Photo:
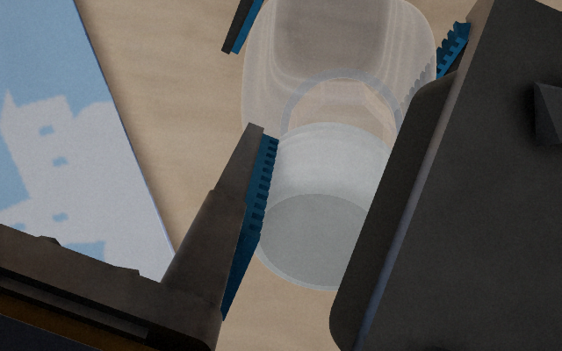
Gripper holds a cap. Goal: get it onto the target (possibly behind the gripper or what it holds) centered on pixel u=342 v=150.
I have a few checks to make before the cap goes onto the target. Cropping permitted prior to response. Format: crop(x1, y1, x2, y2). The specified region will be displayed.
crop(240, 50, 490, 300)
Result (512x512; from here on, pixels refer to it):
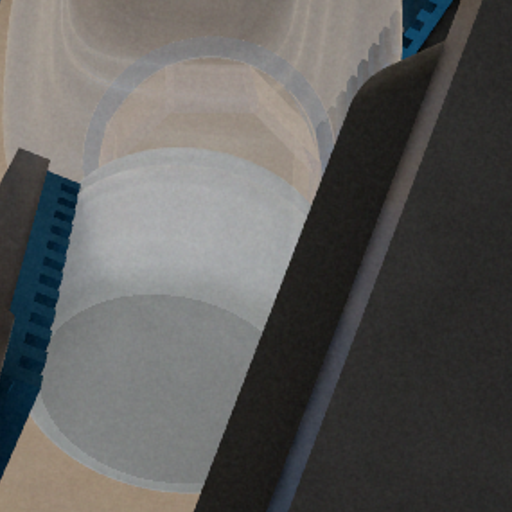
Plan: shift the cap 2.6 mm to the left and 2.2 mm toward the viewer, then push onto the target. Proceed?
Not yet. That move goes the wrong way. Tilt the cap's rear end 8.8° to the right and 17.2° toward the viewer, pivoting on its leading end. Move the cap 2.6 mm to the right and 2.2 mm toward the viewer. Then slide it straight on.
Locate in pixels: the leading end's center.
(191, 257)
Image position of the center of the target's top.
(210, 206)
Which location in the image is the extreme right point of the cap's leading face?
(335, 260)
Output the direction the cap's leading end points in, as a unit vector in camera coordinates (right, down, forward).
[0.17, -0.62, 0.76]
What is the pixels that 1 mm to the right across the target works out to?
8.5
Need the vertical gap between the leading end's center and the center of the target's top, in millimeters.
10.5 mm
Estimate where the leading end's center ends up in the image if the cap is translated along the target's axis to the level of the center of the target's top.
(189, 225)
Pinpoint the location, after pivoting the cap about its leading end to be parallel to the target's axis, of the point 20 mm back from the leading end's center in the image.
(195, 331)
